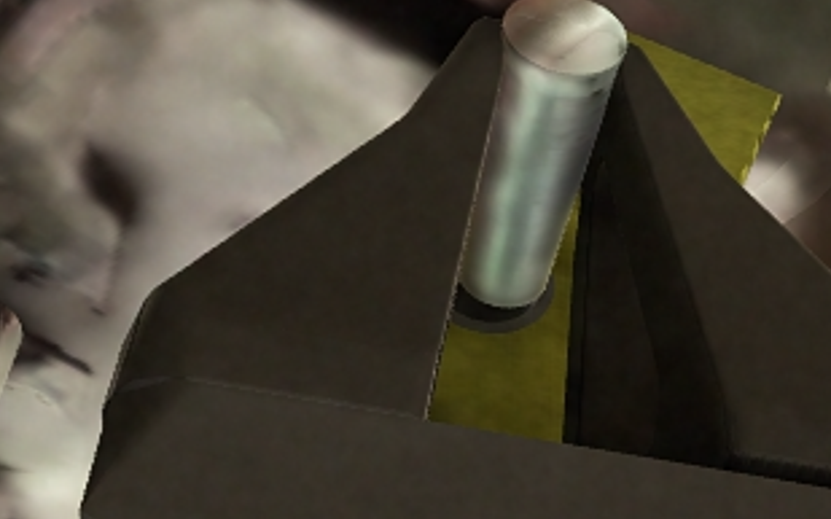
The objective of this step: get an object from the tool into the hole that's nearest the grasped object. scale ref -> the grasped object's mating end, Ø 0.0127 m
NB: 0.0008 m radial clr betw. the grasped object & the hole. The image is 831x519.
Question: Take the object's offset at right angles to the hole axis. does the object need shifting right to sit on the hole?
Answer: no

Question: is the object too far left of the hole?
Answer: no

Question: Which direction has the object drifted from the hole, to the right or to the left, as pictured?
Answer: It has drifted to the right.
